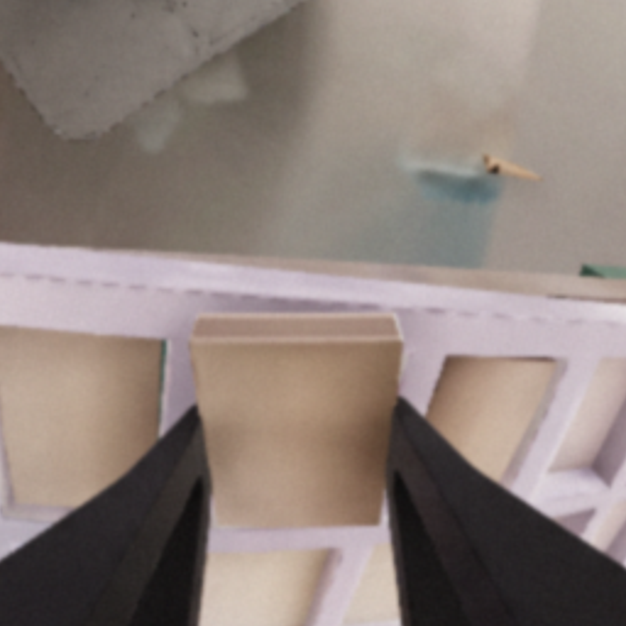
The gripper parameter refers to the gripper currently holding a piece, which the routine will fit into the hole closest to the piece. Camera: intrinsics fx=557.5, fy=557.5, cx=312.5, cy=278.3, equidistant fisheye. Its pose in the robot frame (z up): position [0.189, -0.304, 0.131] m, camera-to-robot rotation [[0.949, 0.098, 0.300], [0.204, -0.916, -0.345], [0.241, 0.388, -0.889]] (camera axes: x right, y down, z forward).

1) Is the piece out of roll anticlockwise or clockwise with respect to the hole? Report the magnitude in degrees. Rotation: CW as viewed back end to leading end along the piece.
anticlockwise, 12 deg

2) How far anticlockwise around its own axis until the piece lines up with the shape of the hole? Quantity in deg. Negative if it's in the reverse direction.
-12

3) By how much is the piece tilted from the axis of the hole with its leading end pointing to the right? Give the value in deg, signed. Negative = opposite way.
13

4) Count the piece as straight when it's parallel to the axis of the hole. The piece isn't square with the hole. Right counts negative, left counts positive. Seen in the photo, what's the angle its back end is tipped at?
13°

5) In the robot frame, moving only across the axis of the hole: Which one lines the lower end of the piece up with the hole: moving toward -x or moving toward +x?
+x

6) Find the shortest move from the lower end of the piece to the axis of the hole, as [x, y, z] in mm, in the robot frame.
[6.0, -14.9, 0.0]

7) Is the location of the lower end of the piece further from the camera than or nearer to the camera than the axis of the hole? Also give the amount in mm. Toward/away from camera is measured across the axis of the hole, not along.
nearer, 16 mm

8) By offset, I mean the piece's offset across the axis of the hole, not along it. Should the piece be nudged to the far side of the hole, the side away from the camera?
Yes

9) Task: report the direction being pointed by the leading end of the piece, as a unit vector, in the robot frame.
[0.20, 0.11, -0.97]

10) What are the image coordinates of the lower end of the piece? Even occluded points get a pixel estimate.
[297, 417]

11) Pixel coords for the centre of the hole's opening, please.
[303, 450]

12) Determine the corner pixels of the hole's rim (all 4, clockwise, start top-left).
[235, 343], [411, 353], [353, 525], [208, 530]

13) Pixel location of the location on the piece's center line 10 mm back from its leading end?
[297, 450]

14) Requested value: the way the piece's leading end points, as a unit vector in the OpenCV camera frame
[-0.02, -0.46, 0.89]

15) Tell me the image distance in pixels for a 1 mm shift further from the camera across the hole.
3.0

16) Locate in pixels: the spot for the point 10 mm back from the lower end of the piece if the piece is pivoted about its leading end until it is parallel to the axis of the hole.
[308, 447]

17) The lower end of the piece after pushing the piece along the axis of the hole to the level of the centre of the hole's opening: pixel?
[290, 399]
